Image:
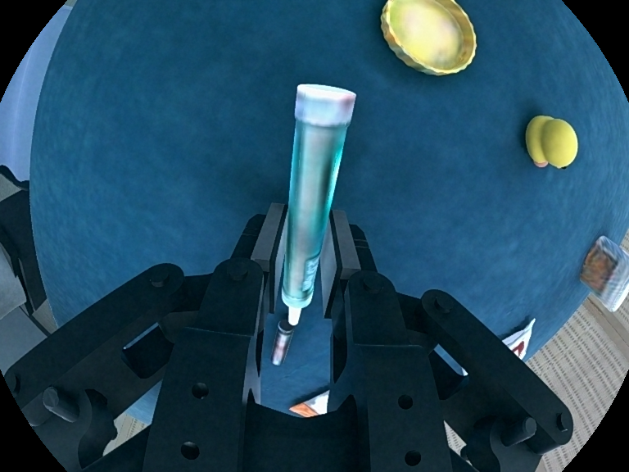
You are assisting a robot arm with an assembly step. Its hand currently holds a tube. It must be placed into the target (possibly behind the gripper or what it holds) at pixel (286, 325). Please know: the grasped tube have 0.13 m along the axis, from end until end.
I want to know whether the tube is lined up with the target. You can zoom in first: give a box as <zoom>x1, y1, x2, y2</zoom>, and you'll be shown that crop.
<zoom>240, 270, 340, 370</zoom>
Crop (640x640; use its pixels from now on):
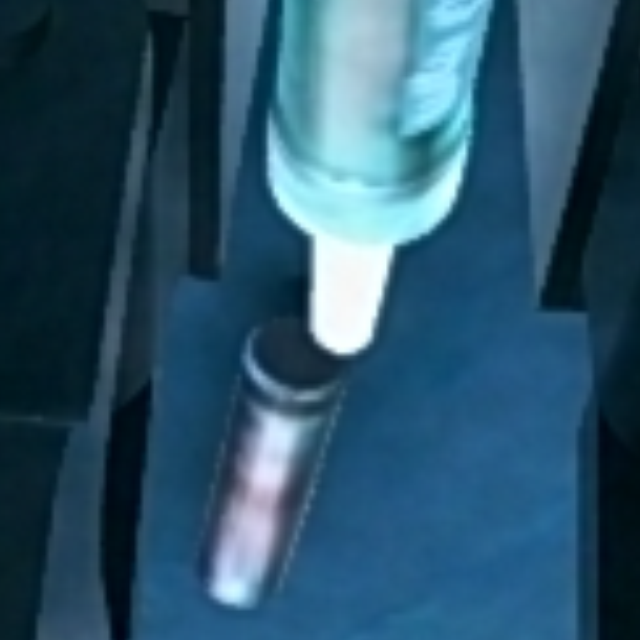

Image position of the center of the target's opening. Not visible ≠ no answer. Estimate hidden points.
(299, 352)

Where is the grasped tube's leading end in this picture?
(342, 326)

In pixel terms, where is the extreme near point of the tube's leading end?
(335, 352)

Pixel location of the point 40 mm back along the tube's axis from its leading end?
(371, 107)

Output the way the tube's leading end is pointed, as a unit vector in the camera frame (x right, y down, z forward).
[-0.13, 0.72, 0.68]

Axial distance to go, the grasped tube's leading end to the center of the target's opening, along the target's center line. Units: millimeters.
5.5 mm

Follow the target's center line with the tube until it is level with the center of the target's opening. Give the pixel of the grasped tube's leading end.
(332, 360)

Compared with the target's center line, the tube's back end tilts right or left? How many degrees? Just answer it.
left, 4°

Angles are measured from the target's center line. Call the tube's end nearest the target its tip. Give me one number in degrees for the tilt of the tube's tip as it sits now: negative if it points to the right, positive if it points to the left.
-4°

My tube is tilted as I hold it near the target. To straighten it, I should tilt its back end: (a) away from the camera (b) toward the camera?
a

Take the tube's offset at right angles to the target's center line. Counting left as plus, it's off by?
-3.4 mm

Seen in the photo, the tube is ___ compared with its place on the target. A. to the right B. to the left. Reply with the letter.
A

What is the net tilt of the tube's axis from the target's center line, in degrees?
17°
